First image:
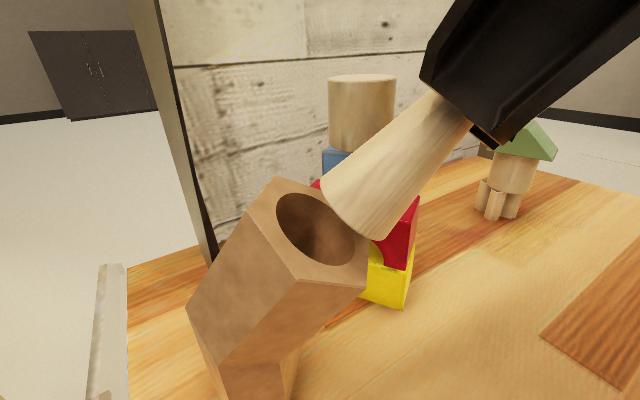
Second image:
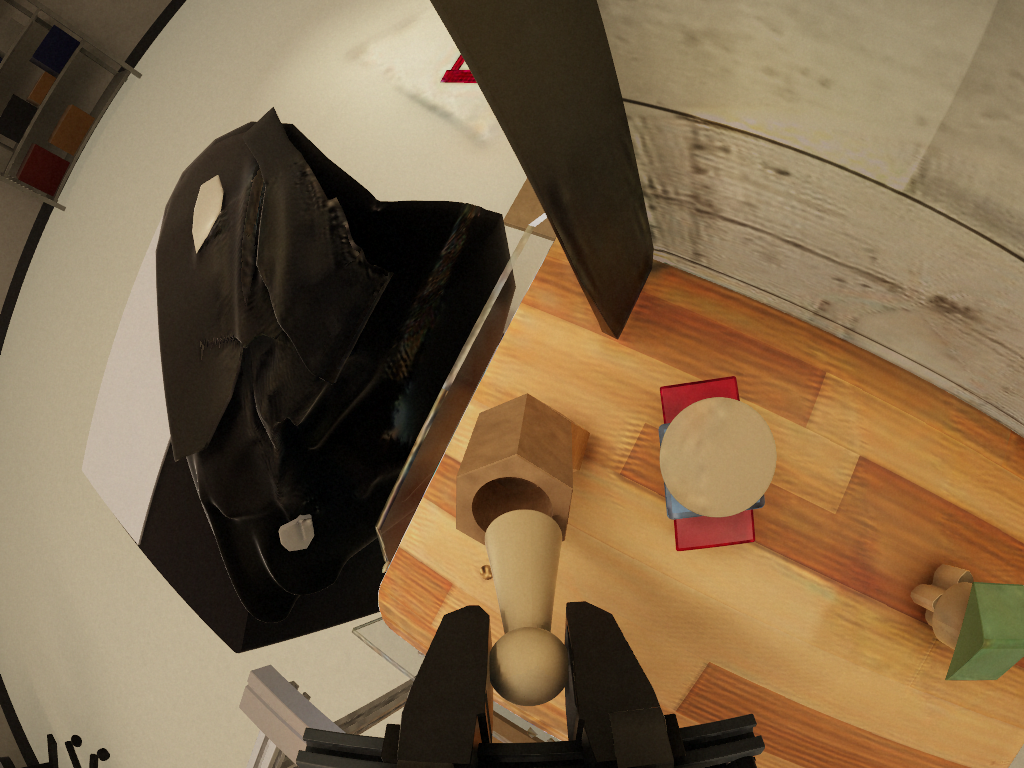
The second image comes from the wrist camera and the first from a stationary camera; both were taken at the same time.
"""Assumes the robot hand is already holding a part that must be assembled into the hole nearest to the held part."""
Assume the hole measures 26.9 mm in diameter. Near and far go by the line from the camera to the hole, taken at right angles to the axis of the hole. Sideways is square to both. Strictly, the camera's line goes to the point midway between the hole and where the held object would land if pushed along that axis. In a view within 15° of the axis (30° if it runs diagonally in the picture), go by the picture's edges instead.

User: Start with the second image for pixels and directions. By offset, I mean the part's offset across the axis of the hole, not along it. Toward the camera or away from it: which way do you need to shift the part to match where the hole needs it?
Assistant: Toward
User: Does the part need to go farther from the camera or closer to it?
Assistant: Closer to the camera, by 2.7 mm.
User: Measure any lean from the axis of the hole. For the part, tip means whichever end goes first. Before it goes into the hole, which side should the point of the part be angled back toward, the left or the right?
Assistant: It should be angled back toward the right.
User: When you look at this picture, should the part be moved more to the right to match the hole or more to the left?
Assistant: left
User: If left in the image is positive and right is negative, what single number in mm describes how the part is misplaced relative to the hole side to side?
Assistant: -4.9 mm
